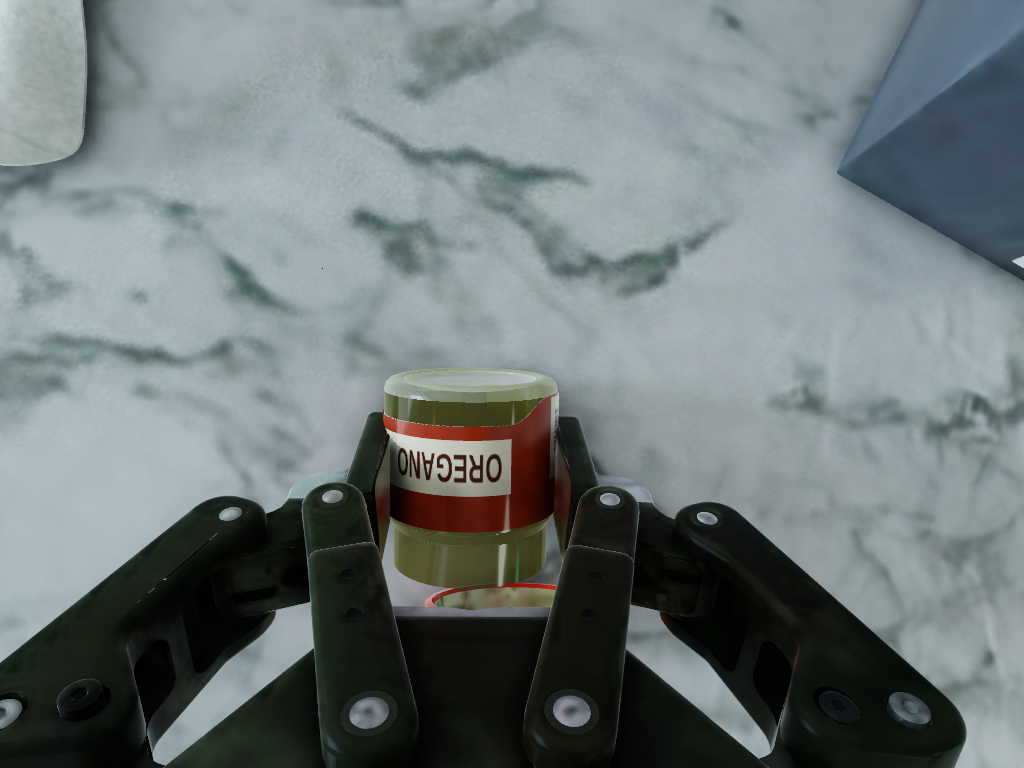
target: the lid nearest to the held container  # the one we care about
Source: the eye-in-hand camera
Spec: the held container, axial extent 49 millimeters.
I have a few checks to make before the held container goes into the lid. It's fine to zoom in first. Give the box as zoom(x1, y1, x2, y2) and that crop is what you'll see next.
zoom(270, 350, 640, 720)
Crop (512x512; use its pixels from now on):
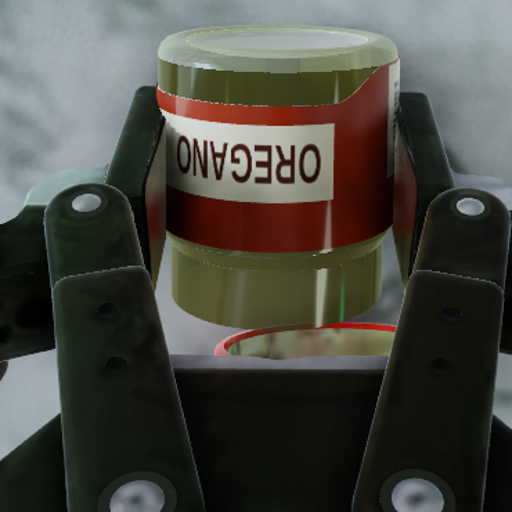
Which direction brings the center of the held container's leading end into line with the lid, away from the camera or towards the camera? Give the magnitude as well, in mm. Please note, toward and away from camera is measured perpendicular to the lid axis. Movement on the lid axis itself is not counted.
4.8 mm towards
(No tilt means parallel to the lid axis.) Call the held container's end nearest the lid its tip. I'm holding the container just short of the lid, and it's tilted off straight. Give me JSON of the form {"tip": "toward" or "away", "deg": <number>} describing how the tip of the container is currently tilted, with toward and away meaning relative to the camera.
{"tip": "away", "deg": 14}
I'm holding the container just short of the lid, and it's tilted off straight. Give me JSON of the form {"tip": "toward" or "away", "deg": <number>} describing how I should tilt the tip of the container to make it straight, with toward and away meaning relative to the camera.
{"tip": "toward", "deg": 14}
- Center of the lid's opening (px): (332, 343)
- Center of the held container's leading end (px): (277, 286)
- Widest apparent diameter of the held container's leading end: 210 px
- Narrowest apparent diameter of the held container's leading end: 82 px
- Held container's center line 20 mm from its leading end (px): (277, 185)
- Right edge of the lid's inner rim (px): (441, 341)
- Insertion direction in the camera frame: [0.01, 0.99, -0.10]
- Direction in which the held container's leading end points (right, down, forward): [-0.01, 0.99, 0.14]
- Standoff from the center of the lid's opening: 9.9 mm
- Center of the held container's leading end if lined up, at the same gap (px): (332, 289)
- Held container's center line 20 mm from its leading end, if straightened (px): (276, 181)
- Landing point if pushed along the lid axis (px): (277, 339)
